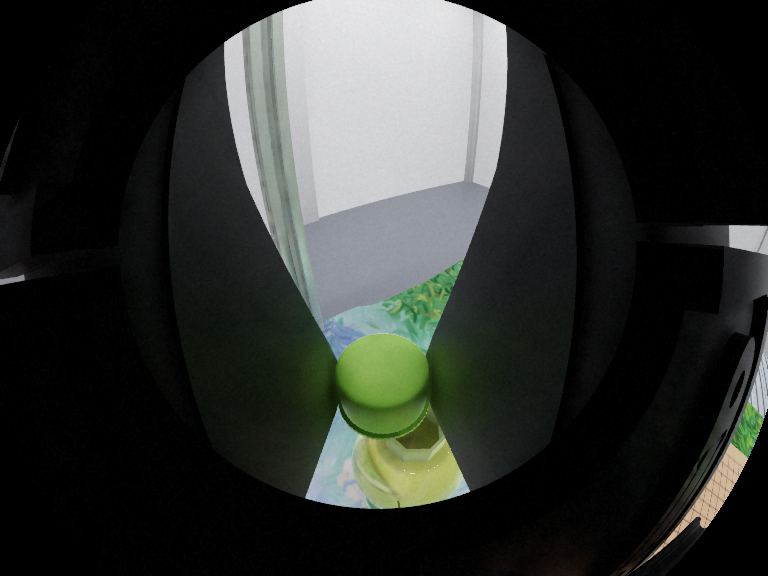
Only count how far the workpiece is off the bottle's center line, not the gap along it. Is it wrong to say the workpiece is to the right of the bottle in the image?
Yes
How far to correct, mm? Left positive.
-13.8 mm
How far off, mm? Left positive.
13.8 mm
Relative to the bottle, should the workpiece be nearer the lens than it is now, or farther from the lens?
Nearer
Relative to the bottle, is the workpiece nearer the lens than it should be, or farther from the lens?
Farther
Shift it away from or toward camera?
Toward
